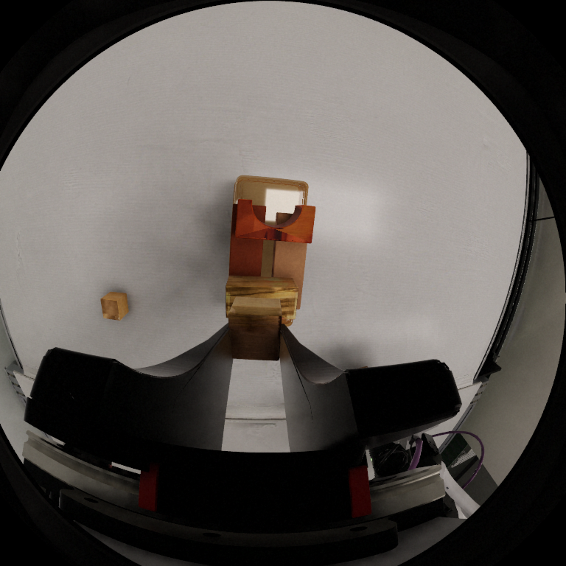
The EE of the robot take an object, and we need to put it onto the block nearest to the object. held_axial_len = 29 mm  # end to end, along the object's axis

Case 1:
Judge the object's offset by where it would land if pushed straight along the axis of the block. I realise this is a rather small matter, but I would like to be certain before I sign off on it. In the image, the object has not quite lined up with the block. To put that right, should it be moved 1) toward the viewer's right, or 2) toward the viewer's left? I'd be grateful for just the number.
1

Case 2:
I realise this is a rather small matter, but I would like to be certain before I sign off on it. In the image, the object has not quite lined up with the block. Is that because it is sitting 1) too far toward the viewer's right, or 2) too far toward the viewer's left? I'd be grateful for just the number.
2

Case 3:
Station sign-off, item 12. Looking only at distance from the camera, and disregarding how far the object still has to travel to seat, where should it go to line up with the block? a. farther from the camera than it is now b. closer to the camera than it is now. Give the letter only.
a

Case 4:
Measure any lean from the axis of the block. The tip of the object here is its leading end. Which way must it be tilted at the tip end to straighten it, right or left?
left

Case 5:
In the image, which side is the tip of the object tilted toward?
Right

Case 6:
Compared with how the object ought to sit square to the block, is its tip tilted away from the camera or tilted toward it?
Away from the camera

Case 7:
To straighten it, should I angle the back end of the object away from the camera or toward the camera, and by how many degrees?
Away from the camera, 3 degrees

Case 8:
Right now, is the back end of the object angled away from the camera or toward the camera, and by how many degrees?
Toward the camera, 3 degrees
